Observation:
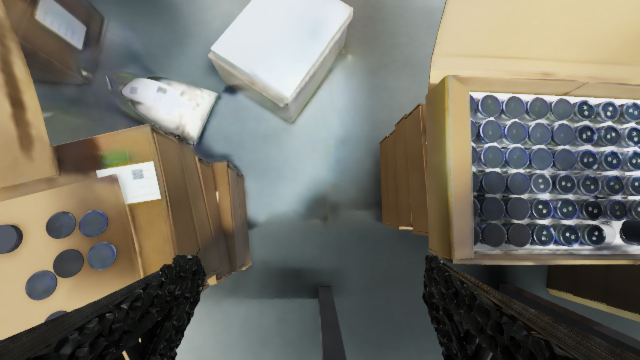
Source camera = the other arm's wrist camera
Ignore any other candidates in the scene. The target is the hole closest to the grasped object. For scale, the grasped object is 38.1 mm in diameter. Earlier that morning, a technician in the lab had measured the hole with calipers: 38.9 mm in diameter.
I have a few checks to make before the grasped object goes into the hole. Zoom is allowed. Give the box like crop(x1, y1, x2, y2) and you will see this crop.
crop(540, 170, 640, 270)
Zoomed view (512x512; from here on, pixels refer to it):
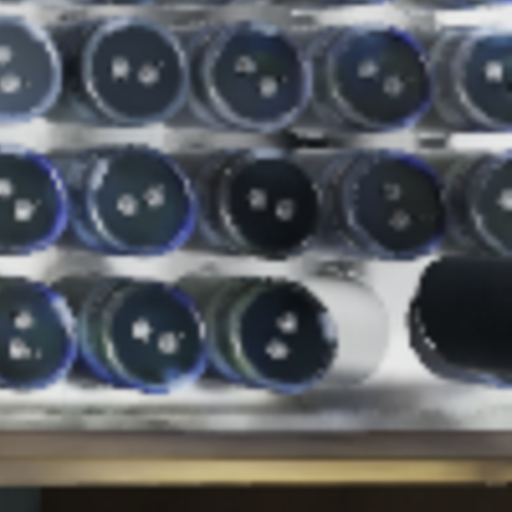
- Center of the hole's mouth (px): (336, 327)
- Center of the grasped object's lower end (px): (459, 312)
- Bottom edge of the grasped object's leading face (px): (467, 372)
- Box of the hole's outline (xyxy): [282, 270, 389, 383]
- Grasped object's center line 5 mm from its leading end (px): (482, 313)
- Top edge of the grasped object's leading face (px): (451, 253)
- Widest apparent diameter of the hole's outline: 117 px
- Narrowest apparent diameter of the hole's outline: 104 px
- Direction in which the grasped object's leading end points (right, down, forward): [-0.15, 0.16, 0.98]
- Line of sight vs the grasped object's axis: 62 deg
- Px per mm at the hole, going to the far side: 2.8
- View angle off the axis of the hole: 54 deg
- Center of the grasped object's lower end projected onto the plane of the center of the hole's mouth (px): (352, 301)
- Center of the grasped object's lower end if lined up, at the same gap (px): (441, 341)

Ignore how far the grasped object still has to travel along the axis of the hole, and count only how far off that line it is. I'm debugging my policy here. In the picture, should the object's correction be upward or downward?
Downward

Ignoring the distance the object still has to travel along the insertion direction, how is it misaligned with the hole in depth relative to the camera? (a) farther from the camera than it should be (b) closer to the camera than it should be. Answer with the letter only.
a

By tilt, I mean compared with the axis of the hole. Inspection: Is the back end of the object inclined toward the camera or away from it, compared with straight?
The back end is inclined 6° away from the camera.

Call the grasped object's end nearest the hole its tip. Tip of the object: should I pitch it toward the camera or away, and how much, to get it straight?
Away, 6°

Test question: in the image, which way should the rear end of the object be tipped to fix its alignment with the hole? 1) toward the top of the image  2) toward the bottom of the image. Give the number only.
2

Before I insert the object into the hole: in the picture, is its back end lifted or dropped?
Lifted
